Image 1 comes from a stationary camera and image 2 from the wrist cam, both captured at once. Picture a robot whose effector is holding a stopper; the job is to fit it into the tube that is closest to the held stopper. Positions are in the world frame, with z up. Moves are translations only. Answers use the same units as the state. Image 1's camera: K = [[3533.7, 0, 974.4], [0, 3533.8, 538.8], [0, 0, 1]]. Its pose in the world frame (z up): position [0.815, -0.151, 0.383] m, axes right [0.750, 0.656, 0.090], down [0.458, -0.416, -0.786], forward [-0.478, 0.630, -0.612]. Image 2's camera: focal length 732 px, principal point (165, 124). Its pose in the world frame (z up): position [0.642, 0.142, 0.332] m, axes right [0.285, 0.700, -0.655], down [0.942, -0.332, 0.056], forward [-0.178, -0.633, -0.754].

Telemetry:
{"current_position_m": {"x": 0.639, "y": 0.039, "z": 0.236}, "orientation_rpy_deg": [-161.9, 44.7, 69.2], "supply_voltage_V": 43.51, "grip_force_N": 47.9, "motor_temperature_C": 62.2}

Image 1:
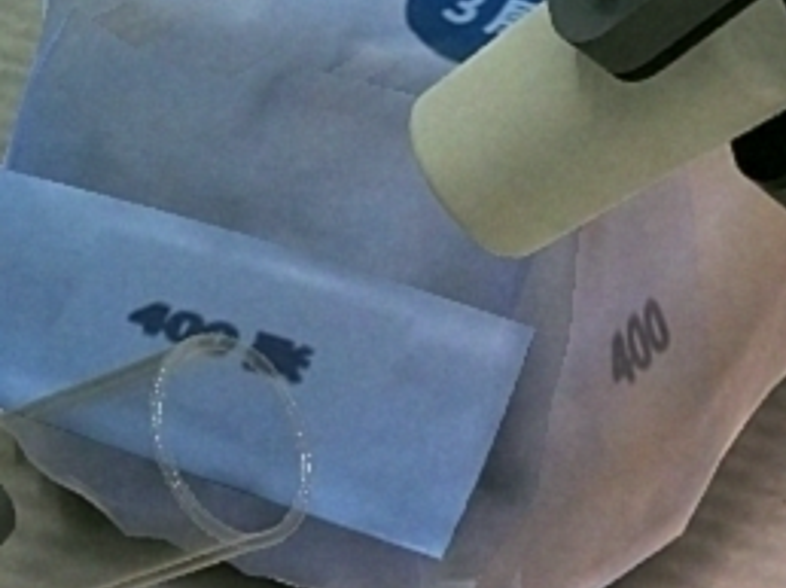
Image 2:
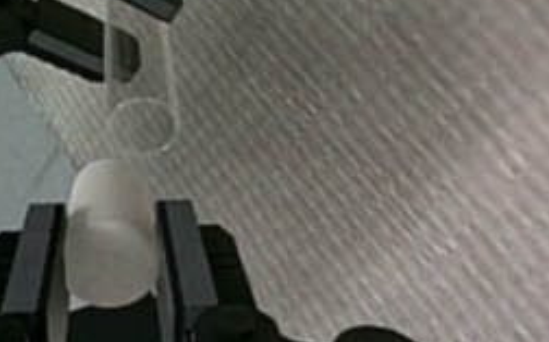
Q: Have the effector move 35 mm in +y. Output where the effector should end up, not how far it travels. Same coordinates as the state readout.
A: {"x": 0.639, "y": 0.074, "z": 0.236}
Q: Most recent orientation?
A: [-161.9, 44.7, 69.2]
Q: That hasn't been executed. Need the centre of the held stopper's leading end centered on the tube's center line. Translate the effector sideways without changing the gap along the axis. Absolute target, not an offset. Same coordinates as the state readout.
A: {"x": 0.648, "y": 0.038, "z": 0.225}
